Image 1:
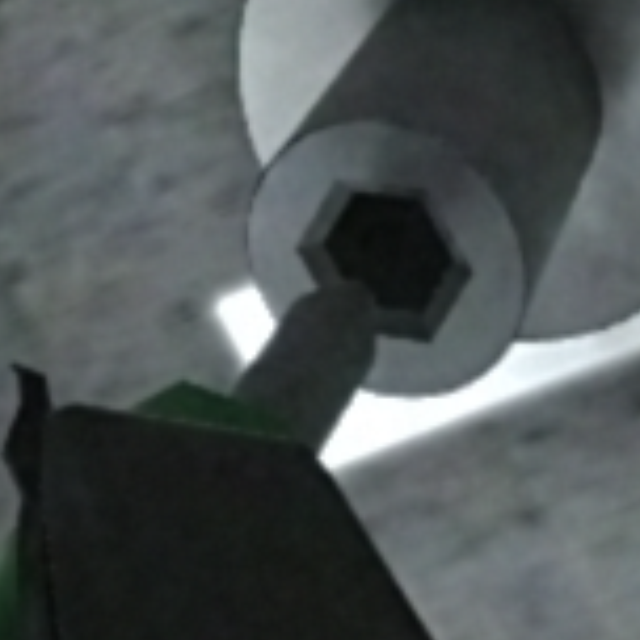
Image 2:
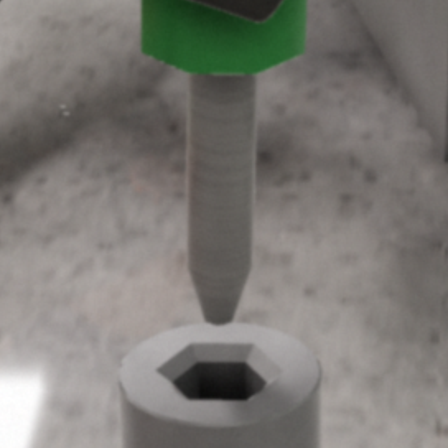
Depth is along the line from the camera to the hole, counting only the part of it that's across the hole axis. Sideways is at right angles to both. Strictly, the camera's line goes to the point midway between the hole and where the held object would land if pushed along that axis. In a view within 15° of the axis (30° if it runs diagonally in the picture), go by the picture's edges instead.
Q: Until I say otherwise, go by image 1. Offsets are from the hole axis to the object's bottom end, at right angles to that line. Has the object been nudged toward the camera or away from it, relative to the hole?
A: Away from it
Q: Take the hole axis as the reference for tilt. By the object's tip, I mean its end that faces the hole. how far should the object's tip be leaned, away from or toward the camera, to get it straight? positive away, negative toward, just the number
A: -2°
